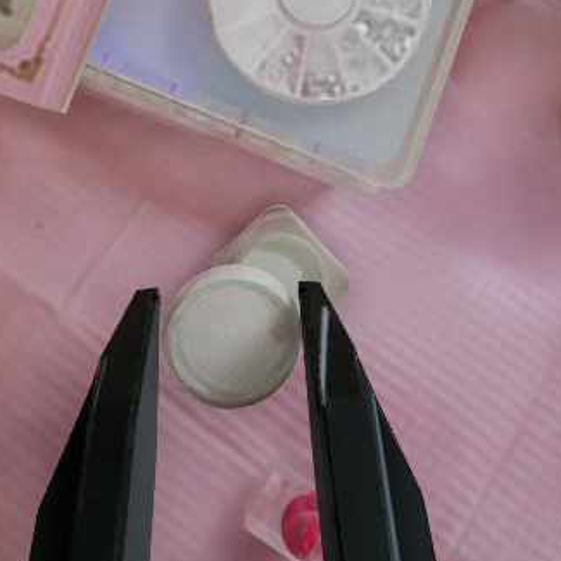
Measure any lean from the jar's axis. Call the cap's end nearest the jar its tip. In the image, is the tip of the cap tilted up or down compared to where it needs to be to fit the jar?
up

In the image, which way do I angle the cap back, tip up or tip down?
Tip down

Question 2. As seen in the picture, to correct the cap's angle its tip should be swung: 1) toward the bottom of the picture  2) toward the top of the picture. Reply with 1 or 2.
1

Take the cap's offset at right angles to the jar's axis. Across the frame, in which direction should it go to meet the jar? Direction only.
right

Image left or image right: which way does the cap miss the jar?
Image left

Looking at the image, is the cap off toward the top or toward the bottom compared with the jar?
It's off toward the bottom of the image.

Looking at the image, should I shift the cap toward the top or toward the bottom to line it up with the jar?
Shift it toward the top of the image.

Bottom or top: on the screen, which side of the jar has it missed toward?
bottom
